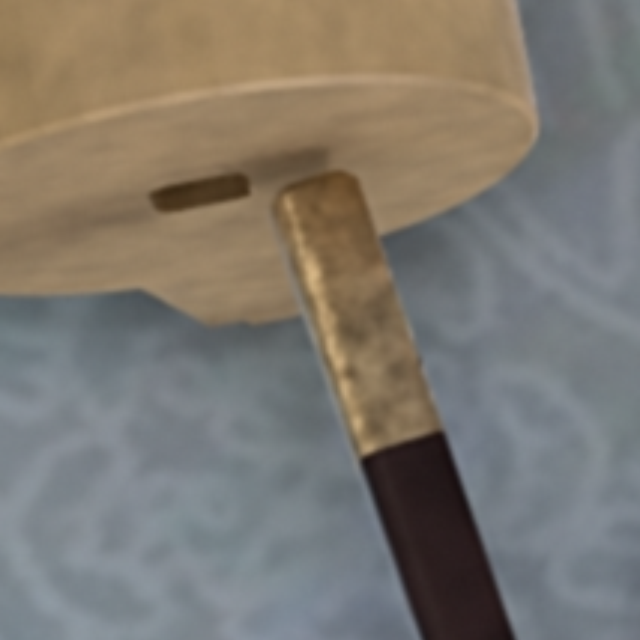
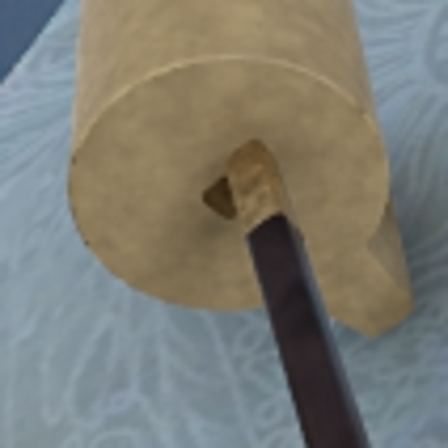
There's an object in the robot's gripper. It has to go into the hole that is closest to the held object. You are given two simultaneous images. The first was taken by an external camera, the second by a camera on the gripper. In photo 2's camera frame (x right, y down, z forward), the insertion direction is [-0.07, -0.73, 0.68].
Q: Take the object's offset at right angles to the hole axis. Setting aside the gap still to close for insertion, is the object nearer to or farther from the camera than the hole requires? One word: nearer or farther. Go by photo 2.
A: nearer
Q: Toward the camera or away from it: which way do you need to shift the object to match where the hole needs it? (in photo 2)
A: Away
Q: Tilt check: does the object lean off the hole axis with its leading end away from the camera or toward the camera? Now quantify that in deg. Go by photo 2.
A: away, 6°
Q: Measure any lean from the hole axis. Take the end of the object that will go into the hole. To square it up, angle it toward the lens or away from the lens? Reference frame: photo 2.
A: Toward the lens
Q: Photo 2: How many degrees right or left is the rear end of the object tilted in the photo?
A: 6° right.
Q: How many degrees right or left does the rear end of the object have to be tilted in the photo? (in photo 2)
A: 6° left.
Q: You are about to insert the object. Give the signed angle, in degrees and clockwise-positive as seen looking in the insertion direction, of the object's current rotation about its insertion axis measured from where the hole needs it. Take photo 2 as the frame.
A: +8°
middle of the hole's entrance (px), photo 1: (201, 193)
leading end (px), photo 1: (310, 187)
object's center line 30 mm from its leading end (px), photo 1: (436, 551)
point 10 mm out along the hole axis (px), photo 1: (223, 317)
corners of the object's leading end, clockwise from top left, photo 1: (265, 187), (354, 160), (353, 187), (266, 214)
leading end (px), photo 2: (250, 160)
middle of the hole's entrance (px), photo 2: (230, 197)
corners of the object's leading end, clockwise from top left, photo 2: (219, 158), (254, 131), (281, 161), (246, 187)
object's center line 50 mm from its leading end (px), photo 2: (312, 361)
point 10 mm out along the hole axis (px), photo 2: (233, 236)
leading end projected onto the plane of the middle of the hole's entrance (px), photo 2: (249, 150)
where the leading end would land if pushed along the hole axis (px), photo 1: (304, 156)
